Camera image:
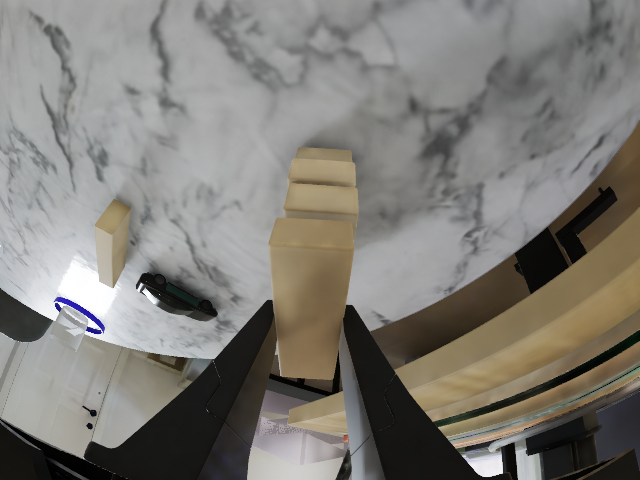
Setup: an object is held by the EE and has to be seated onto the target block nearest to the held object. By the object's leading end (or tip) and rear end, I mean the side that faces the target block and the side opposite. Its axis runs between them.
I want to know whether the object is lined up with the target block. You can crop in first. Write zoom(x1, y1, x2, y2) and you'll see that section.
zoom(190, 140, 440, 390)
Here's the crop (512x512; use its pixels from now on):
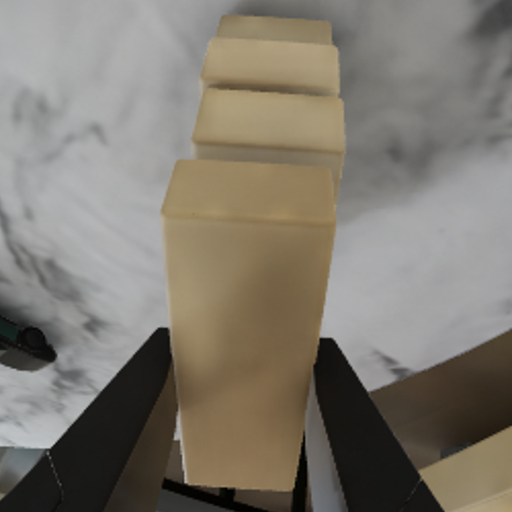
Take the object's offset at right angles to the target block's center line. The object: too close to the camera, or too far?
Too close
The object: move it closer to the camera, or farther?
Farther
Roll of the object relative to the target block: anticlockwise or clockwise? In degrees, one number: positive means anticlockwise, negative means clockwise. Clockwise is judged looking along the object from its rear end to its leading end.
0
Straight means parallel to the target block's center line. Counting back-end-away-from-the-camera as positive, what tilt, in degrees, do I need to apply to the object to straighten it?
11 degrees
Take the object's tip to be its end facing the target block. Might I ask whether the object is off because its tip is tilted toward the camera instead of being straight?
No
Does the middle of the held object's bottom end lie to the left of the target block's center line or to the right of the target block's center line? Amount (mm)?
Left, 1.9 mm
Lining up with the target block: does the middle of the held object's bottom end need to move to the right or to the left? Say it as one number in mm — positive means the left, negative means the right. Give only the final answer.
-1.9
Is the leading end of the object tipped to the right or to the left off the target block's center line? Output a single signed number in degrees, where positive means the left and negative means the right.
1
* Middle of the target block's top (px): x=261, y=284
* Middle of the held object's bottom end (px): x=246, y=329
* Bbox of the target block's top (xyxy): [187, 140, 348, 373]
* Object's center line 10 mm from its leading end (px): x=243, y=371
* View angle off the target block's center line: 54°
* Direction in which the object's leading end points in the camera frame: [0.03, -0.58, 0.82]
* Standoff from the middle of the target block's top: 12.9 mm
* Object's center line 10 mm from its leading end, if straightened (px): x=241, y=376
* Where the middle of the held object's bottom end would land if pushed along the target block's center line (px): x=252, y=274
